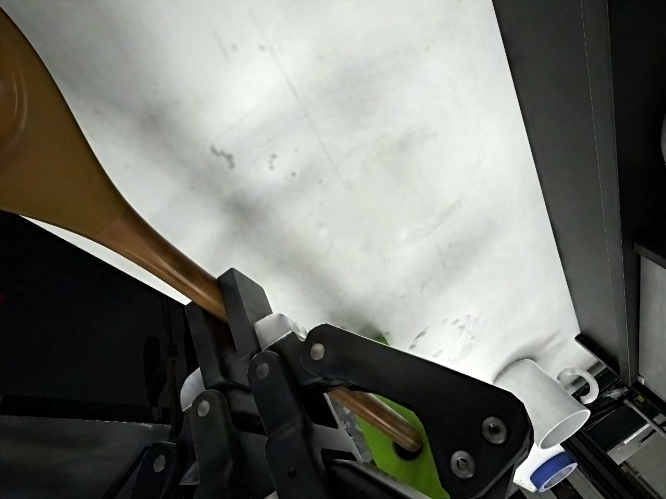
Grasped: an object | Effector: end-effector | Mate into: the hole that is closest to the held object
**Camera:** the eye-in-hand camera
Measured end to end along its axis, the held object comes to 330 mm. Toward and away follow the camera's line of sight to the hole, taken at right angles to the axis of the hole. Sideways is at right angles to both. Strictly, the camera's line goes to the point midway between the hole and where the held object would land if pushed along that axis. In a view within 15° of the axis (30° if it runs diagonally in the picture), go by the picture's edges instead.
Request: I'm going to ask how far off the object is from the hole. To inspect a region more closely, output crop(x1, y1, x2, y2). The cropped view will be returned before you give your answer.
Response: crop(360, 380, 460, 480)
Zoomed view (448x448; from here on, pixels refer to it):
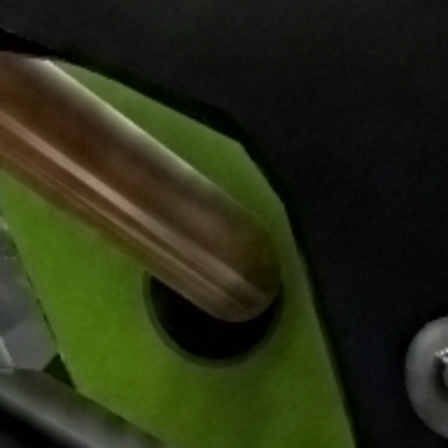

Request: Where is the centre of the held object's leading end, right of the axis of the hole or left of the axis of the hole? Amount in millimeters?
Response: right, 5 mm

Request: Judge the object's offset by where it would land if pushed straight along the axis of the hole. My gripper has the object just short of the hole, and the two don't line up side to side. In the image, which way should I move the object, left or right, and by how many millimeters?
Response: Left, 5 mm

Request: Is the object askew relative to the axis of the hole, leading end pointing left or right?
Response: right

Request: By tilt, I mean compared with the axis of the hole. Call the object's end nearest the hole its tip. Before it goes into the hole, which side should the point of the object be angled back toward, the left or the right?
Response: It should be angled back toward the left.
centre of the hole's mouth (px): (212, 288)
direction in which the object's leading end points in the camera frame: [0.50, 0.58, 0.64]
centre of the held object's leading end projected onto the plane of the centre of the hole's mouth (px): (242, 277)
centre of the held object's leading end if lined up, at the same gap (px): (206, 279)
